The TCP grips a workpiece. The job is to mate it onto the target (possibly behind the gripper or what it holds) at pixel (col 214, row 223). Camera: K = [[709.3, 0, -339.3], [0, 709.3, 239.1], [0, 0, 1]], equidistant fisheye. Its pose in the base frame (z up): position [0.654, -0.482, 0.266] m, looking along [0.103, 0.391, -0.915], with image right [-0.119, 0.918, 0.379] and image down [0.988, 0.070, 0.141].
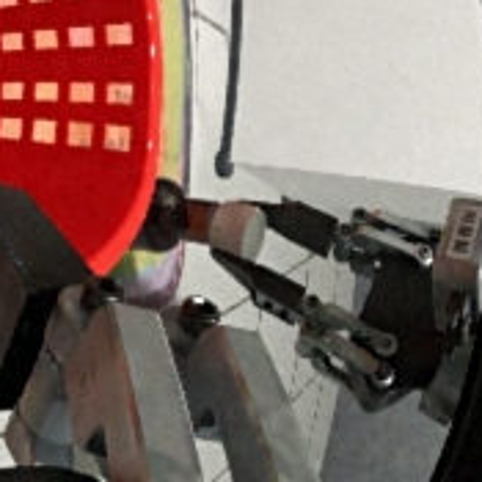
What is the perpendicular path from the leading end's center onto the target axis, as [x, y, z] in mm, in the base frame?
[-1.7, 0.9, 0.0]

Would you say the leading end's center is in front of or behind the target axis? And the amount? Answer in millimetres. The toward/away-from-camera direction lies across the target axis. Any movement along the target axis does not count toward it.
Can't tell exactly from this view: somewhere between 14.0 mm in front and 4.0 mm behind. A closer look or another angle would help.

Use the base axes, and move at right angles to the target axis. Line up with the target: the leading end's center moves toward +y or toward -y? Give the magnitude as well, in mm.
Can't tell exactly from this view: probably between 13.0 mm -y and 5.0 mm +y. I'd look again from closer, or from another side.

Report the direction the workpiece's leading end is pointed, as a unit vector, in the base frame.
[-0.15, 0.06, -0.99]
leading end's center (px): [222, 228]
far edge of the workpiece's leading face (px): [233, 230]
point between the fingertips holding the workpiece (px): [223, 226]
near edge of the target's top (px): [206, 222]
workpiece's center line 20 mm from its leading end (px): [252, 238]
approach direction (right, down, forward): [-0.38, -0.14, 0.91]
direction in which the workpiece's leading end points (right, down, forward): [-0.30, -0.28, 0.91]
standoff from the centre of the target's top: 5.9 mm
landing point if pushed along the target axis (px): [213, 226]
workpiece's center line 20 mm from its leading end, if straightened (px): [254, 233]
